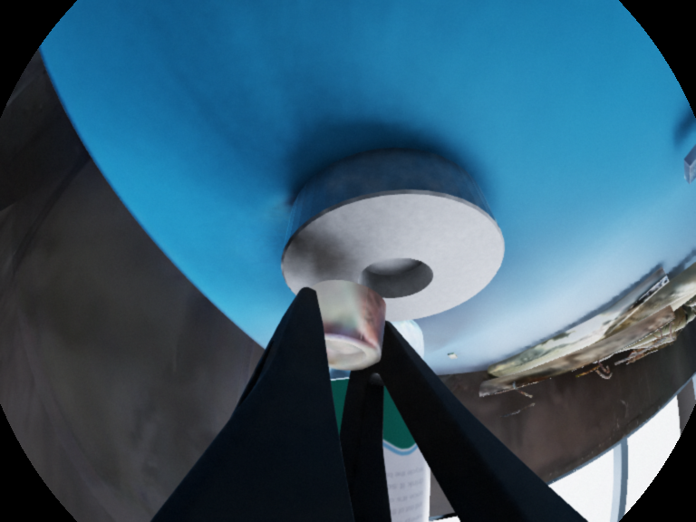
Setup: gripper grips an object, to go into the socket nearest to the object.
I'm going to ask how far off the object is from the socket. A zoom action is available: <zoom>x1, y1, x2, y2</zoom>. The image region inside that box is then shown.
<zoom>190, 160, 470, 440</zoom>
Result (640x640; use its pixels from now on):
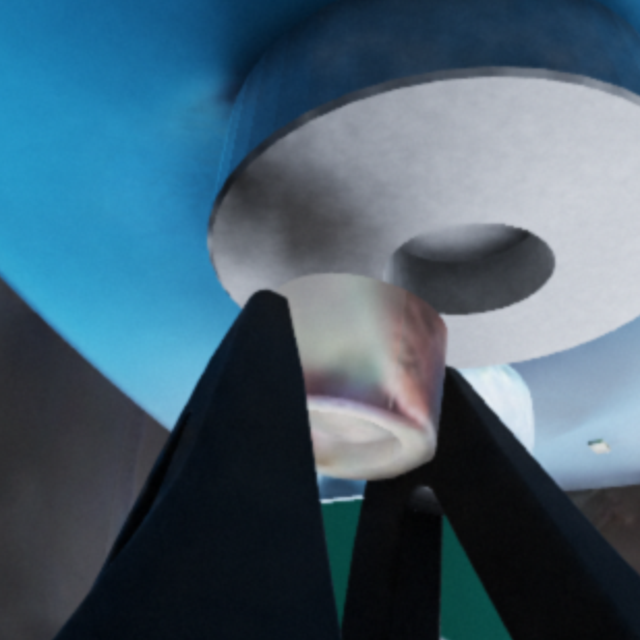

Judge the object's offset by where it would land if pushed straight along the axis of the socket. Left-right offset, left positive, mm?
14.2 mm

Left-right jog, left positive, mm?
-14.2 mm

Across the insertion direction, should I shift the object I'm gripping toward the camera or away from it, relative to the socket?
I should shift it away from the camera.

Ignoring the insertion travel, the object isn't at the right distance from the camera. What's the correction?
Move it farther from the camera.

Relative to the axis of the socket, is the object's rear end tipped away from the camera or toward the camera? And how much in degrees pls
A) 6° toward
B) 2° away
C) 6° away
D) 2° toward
A

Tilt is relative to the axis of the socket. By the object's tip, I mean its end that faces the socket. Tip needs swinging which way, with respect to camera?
Toward the camera.
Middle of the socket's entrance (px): (468, 274)
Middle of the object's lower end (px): (356, 328)
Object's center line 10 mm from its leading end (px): (342, 404)
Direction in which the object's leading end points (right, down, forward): [0.16, -0.75, 0.65]
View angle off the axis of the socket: 59°
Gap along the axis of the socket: 8.3 mm
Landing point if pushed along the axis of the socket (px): (357, 269)
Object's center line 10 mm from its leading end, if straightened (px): (355, 408)
